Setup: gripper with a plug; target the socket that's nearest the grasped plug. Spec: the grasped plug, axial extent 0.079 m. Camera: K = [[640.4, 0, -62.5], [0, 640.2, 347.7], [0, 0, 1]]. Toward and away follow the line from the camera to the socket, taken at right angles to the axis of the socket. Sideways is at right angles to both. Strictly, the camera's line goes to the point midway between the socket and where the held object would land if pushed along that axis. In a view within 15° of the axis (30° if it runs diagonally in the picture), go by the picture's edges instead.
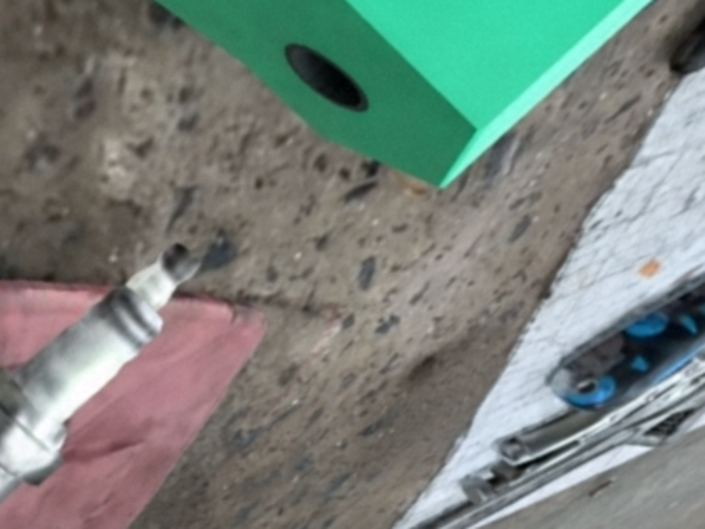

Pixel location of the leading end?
[187, 253]
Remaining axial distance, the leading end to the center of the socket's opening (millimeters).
33.4 mm
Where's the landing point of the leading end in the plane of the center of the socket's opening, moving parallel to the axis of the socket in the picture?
[356, 83]
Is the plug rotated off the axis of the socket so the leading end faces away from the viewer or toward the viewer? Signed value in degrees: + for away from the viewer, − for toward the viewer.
+10.8
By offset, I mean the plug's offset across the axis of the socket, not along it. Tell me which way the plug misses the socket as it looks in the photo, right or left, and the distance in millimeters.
Right, 3.9 millimeters
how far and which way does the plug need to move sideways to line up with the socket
3.9 mm left
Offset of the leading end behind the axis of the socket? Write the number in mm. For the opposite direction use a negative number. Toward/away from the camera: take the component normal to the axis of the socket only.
-6.2
